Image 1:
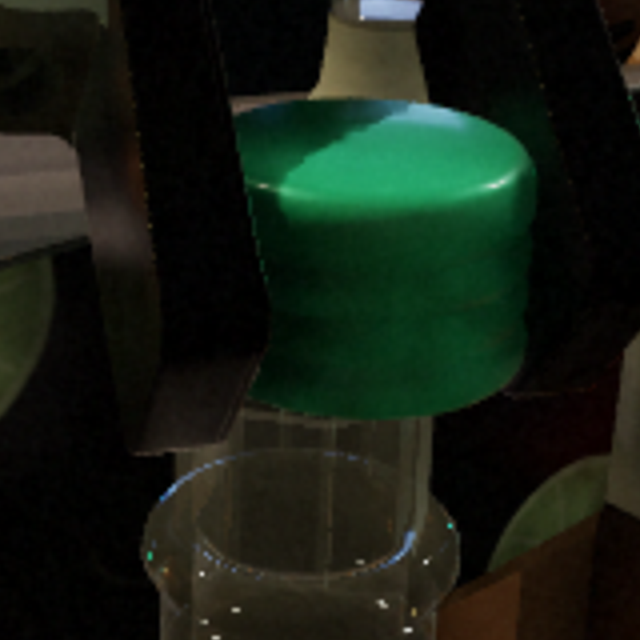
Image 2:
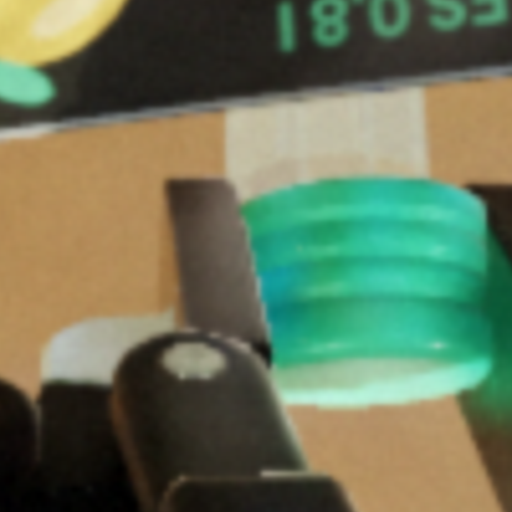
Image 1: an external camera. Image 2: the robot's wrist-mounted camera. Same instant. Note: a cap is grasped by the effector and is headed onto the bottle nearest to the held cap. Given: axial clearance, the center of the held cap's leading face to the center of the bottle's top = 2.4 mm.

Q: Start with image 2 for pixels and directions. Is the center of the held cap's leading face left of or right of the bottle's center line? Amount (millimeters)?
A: Right, 2.5 mm
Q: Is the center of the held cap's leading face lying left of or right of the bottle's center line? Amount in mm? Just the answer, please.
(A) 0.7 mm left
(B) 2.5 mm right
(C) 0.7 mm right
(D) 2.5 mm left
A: B
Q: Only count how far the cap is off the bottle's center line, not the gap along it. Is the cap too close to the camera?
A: No.
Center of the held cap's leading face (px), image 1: (355, 349)
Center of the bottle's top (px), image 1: (307, 367)
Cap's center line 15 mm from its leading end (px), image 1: (364, 165)
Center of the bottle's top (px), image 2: (329, 182)
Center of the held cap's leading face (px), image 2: (356, 214)
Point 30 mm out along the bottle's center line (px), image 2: (338, 490)
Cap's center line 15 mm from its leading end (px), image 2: (363, 363)
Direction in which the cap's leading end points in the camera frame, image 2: [0.02, -0.95, 0.31]
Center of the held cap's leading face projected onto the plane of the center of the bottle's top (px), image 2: (355, 190)
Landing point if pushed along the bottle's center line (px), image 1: (354, 377)
